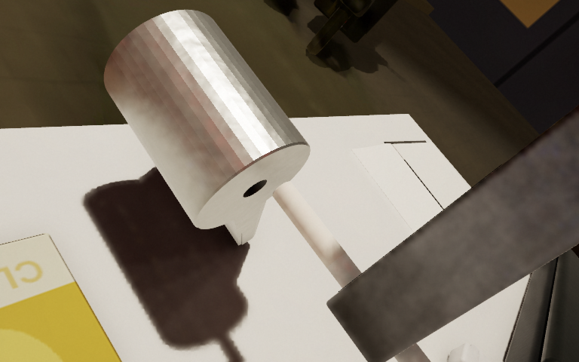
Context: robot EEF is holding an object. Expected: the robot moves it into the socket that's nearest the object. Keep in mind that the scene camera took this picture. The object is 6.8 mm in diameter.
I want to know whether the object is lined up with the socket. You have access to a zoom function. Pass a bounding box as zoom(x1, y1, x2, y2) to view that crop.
zoom(240, 110, 380, 250)
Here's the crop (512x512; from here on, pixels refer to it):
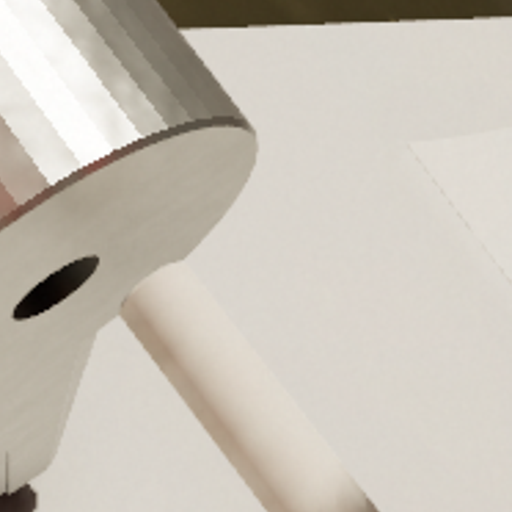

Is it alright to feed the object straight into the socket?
Not yet. Move the object 0.006 m to the left and 0.004 m away from the viewer. Then guide it straight in.
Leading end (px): (150, 286)
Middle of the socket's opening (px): (56, 288)
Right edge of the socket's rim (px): (99, 257)
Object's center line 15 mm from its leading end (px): (264, 435)
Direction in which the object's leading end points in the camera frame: [-0.59, -0.76, 0.27]

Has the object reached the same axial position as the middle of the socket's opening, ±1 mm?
No
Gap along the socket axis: 0.006 m
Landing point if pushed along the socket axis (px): (110, 231)
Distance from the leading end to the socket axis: 0.008 m
